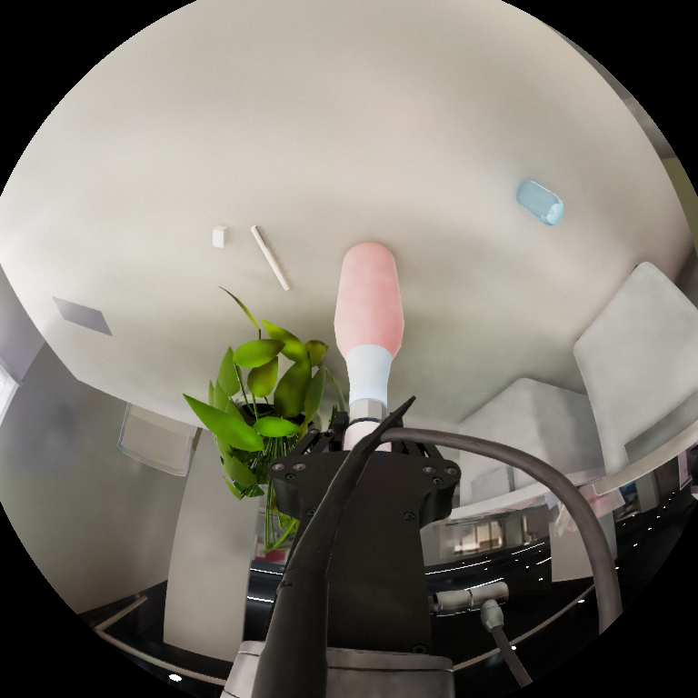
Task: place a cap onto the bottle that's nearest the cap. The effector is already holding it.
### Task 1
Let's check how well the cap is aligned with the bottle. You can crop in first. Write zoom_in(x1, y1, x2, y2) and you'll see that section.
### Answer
zoom_in(340, 380, 440, 480)
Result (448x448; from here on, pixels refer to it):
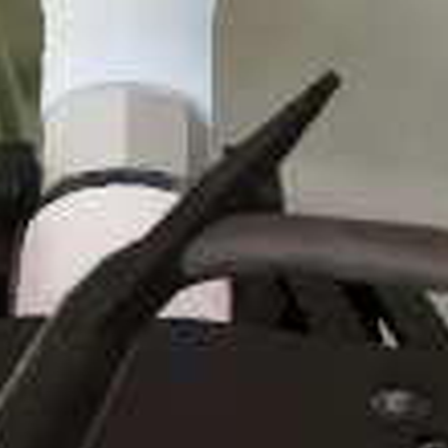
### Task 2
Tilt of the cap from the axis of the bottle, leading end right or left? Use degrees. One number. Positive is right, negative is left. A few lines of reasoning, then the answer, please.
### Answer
Leading end at [125, 250]
10 mm back along its center line: [123, 306]
If it were straight, that would be at [124, 314]
The difference has a component of 1.0 px left
At about 7.08 px/mm, that's 1.0 / 7.08 = 0.1 mm
Its back end leans asin(0.1 / 10) = 1° that way, so its leading end points right
Answer: 1
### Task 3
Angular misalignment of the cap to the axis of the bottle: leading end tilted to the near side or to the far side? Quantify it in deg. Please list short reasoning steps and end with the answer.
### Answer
If it were straight, the cap would be seen about 68° from end-on
It's seen about 53° from end-on
Its back end leans 68 - 53 = 15° to the near side, so its leading end points to the far side
Answer: far side, 15 degrees
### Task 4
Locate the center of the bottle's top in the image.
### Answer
[125, 201]
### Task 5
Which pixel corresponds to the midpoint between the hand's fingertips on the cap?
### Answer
[128, 206]
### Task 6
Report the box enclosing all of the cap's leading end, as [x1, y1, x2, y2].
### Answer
[23, 185, 228, 306]
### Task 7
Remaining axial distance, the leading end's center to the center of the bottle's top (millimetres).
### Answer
7.0 mm
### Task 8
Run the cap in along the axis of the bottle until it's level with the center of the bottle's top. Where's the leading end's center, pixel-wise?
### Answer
[126, 207]
